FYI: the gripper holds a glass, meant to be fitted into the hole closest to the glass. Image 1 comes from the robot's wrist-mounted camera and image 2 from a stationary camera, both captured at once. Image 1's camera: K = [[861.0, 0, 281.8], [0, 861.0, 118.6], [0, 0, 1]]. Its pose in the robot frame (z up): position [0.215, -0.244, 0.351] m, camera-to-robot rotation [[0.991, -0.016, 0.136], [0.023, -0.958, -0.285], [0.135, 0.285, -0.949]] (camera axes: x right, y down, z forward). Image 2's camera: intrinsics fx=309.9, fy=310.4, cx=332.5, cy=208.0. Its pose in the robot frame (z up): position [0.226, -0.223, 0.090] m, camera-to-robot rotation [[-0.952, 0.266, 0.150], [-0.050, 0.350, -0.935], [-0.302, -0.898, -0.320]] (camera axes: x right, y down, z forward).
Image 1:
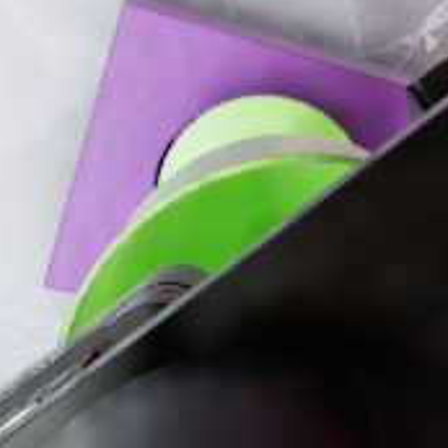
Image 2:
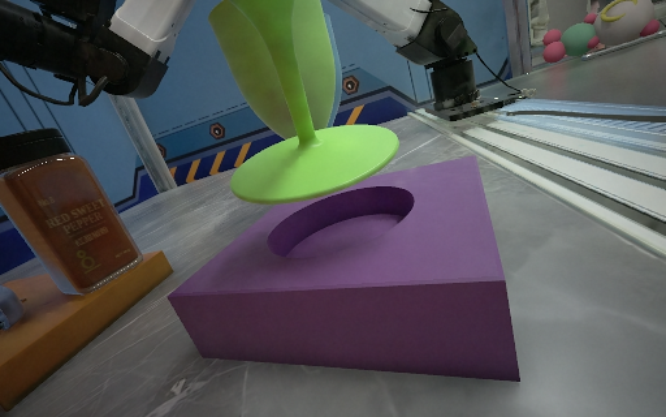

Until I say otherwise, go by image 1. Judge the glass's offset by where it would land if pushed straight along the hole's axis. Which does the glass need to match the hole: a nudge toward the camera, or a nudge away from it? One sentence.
It needs a nudge away from the camera.
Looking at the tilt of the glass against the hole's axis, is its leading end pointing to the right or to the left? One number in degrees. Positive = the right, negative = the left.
1
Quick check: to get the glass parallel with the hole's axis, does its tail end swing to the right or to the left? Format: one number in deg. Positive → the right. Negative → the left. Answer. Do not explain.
1
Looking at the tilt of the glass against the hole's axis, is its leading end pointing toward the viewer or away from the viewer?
Away
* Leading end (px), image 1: (263, 200)
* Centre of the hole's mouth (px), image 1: (250, 192)
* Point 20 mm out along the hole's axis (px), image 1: (256, 211)
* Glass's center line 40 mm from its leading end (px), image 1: (268, 226)
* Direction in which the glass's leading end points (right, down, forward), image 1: [-0.06, -0.11, 0.99]
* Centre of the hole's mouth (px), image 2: (338, 216)
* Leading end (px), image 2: (313, 159)
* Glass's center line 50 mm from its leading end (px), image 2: (277, 33)
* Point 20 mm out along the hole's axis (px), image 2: (326, 179)
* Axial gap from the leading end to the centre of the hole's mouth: 32.4 mm
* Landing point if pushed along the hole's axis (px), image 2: (335, 224)
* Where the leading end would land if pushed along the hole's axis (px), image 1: (253, 169)
